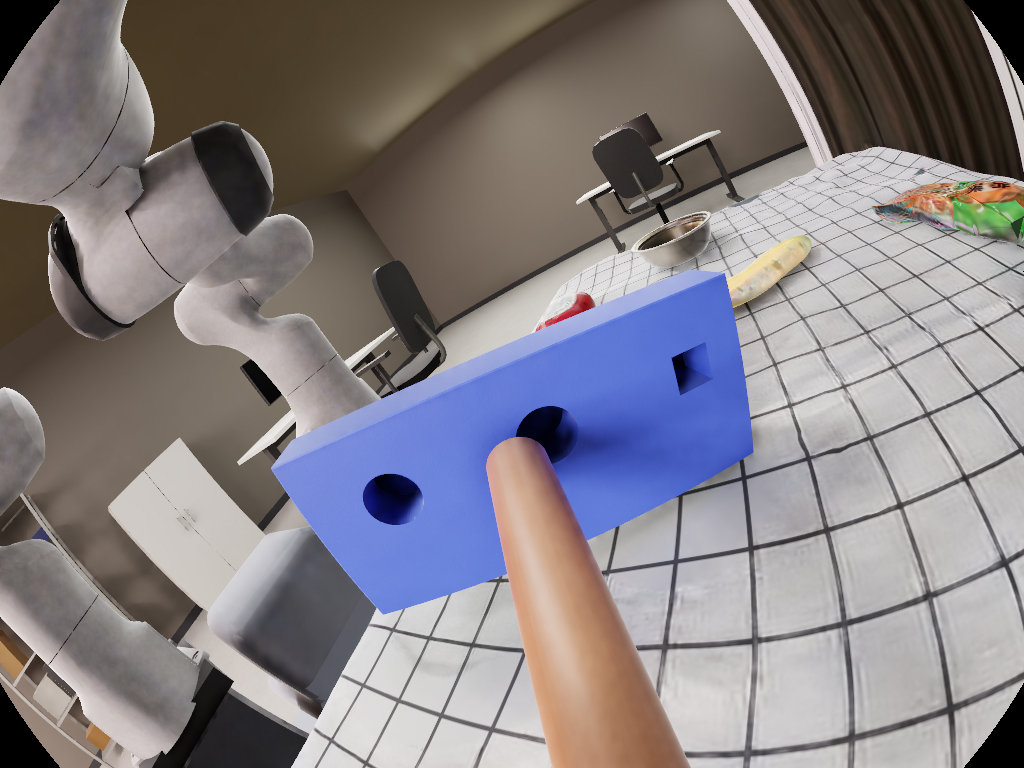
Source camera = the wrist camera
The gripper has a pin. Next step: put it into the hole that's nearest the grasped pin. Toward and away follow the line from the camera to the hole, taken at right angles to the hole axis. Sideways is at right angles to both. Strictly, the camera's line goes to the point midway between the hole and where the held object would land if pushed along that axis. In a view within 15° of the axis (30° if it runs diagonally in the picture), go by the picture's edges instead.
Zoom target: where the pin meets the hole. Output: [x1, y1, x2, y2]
[340, 310, 660, 630]
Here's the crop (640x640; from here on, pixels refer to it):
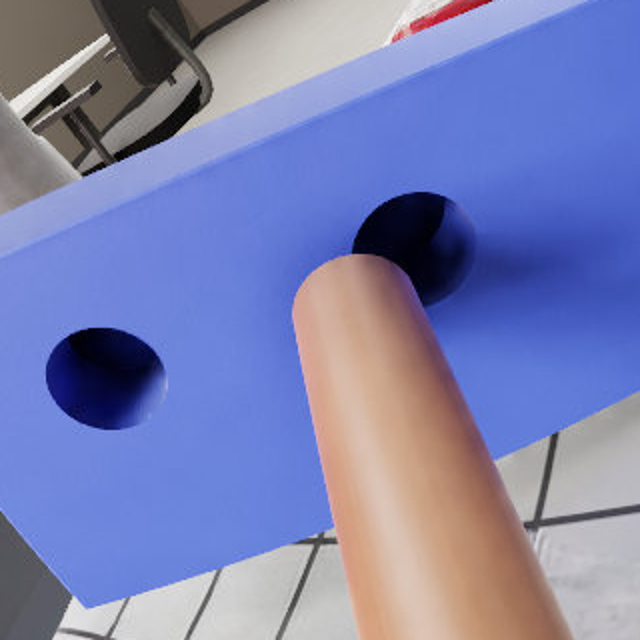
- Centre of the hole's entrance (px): (415, 252)
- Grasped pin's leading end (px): (353, 306)
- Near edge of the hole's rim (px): (391, 198)
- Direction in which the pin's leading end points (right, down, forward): [-0.16, -0.35, 0.92]
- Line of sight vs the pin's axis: 33 deg
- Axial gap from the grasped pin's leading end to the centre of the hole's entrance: 11 mm
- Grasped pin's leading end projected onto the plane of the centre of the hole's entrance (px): (345, 283)
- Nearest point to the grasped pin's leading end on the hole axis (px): (427, 273)
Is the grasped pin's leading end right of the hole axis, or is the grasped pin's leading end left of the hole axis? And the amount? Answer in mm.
Left, 17 mm
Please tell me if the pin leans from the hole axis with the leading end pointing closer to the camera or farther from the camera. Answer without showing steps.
Closer
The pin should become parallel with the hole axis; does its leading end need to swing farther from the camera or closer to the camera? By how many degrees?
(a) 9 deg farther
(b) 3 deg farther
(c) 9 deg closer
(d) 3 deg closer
b
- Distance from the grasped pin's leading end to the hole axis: 17 mm
